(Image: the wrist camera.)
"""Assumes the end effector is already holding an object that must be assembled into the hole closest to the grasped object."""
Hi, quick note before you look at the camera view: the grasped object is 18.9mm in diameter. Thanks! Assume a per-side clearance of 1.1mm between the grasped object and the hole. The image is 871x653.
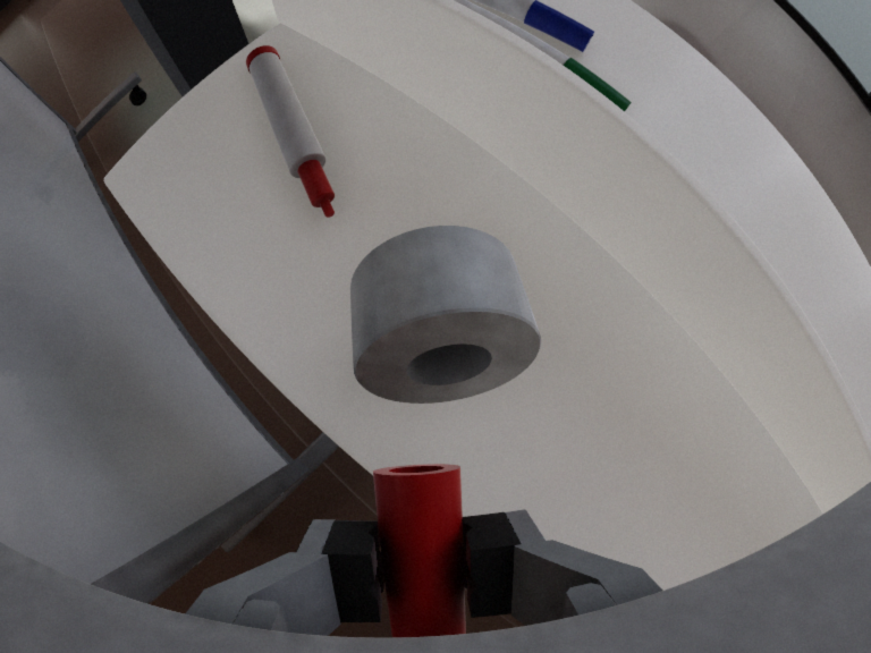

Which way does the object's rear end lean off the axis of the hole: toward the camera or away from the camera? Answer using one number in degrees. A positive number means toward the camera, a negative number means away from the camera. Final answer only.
-19
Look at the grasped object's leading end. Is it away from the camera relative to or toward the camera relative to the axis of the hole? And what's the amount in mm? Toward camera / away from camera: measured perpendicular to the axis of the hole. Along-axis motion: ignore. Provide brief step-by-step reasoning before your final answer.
Leading end at (416, 469), hole at (449, 366)
Gap along the axis ≈ 24.1 mm
Pushed straight in, it lands at (403, 371)
Its miss has a component of 2.1 px toward the camera
Scale that way ≈ 1.85 px/mm
Offset = 2.1 / 1.85 = 1.1 mm
=> toward, 1.1 mm
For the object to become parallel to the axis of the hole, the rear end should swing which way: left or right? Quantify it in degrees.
right, 5 degrees
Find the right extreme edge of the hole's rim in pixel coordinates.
(491, 359)
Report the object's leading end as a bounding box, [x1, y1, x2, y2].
[372, 464, 460, 475]
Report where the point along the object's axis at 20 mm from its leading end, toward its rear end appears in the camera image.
(422, 555)
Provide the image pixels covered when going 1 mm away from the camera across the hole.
1.8
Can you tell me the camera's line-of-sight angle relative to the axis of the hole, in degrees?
64 degrees
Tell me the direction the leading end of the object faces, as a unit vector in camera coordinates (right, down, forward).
[-0.06, -0.97, 0.24]
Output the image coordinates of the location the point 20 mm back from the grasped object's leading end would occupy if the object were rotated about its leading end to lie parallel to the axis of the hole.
(430, 559)
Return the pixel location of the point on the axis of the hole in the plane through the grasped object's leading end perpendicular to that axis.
(467, 462)
